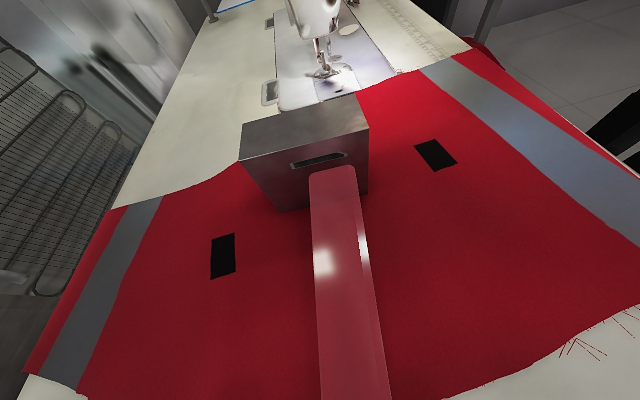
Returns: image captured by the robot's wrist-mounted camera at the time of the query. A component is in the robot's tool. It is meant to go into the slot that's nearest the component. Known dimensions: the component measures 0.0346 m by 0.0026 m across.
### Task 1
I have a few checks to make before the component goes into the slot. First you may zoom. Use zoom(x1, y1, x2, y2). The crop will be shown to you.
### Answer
zoom(200, 70, 450, 320)
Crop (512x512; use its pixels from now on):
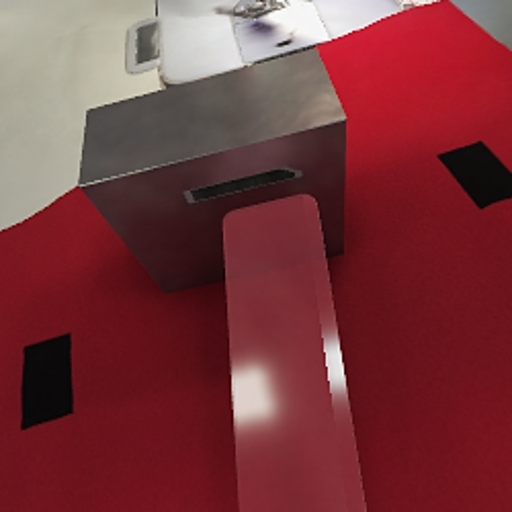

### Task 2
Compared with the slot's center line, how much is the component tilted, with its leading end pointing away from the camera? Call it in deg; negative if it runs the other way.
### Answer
-10

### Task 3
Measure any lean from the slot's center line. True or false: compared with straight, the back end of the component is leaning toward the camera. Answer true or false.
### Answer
false

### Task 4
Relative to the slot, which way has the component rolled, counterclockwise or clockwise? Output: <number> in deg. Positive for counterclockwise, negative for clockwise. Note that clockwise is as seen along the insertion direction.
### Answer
9

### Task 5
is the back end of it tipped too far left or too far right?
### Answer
left

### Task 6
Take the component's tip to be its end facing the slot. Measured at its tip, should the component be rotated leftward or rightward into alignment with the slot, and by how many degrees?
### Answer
Leftward, 5°

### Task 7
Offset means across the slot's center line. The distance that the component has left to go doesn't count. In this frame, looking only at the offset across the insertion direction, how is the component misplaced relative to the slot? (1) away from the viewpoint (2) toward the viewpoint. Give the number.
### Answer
1

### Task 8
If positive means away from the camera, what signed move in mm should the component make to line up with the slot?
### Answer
-5.1 mm
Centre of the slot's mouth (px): [243, 184]
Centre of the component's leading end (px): [267, 203]
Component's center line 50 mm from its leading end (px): [282, 342]
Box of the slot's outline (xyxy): [189, 169, 294, 200]
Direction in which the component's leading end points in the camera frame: [-0.07, -0.93, 0.37]
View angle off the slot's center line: 46°
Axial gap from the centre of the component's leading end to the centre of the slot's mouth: 7.2 mm
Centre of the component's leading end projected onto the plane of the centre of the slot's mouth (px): [264, 189]
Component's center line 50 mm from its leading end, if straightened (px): [295, 331]
